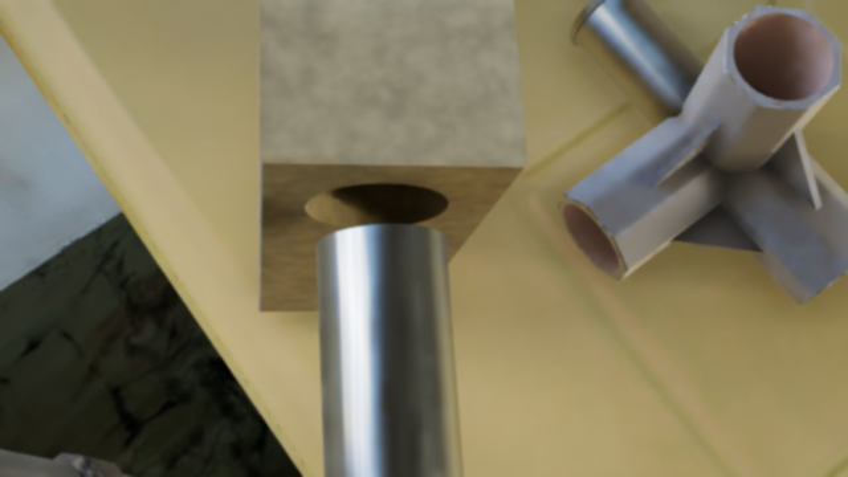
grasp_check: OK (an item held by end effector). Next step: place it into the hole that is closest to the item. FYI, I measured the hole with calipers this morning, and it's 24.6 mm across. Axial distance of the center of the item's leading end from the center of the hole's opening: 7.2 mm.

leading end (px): (381, 241)
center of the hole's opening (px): (377, 207)
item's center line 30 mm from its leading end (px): (391, 424)
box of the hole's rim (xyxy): [305, 183, 448, 228]
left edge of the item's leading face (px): (316, 245)
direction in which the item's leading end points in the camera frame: [-0.07, -0.96, 0.27]
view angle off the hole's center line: 72°
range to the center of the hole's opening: 15.6 cm
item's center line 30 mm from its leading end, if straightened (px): (388, 425)
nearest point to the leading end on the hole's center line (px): (378, 247)
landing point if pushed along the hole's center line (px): (379, 200)
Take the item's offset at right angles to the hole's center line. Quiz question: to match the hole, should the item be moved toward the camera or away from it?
Away from it
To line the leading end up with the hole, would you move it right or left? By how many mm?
0 mm
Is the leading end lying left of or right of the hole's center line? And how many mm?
0 mm
